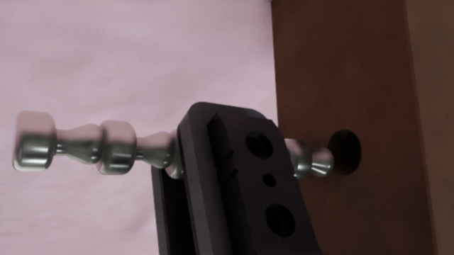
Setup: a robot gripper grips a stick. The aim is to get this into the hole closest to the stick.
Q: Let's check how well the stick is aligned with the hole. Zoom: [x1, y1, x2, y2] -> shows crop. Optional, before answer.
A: [290, 110, 400, 220]
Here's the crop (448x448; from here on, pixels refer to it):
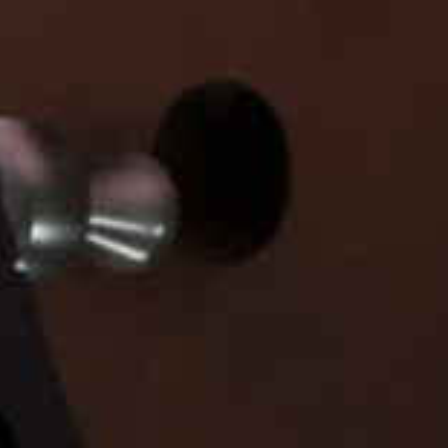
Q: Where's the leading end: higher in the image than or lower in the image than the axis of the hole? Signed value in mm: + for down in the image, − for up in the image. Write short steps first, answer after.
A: Leading end at [145, 211], hole at [215, 173]
Gap along the axis ≈ 4.9 mm
Pushed straight in, it lands at [196, 213]
Its miss has a component of 41.1 px down in the image
Scale that way ≈ 13.59 px/mm
Offset = 41.1 / 13.59 = 3.0 mm
So: +3.0
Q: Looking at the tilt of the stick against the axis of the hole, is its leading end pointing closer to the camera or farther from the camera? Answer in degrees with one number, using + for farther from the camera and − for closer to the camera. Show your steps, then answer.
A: Leading end at [145, 211]
10 mm back along its center line: [39, 207]
If it were straight, that would be at [36, 207]
The difference has a component of 3.0 px closer to the camera
At about 9.18 px/mm, that's 3.0 / 9.18 = 0.3 mm
Its rear end leans asin(0.3 / 10) = 2° that way, so its leading end points farther from the camera
So: +2
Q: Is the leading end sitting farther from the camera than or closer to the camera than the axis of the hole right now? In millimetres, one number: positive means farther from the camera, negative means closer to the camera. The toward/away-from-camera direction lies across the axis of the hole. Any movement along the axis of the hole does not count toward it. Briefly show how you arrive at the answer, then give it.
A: Leading end at [145, 211], hole at [215, 173]
Gap along the axis ≈ 4.9 mm
Pushed straight in, it lands at [196, 213]
Its miss has a component of 18.4 px farther from the camera
Scale that way ≈ 9.9 px/mm
Offset = 18.4 / 9.9 = 1.9 mm
So: +1.9
